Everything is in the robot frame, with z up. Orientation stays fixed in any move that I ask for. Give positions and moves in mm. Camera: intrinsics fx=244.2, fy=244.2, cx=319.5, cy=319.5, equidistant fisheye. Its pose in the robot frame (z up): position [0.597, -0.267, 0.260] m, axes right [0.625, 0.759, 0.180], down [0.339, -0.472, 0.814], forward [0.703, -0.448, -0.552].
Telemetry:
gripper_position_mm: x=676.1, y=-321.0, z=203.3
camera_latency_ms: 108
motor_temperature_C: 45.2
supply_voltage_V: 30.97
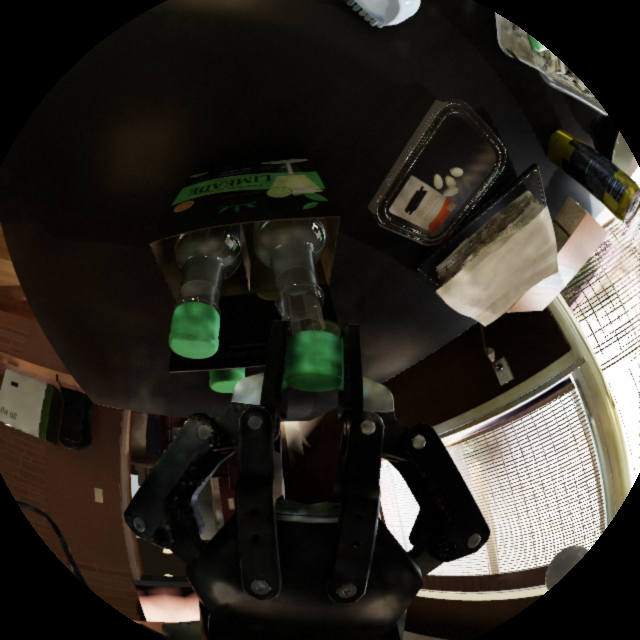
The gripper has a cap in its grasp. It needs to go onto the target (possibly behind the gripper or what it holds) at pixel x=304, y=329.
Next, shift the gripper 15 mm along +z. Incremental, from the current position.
x=0.0, y=0.0, z=15.0
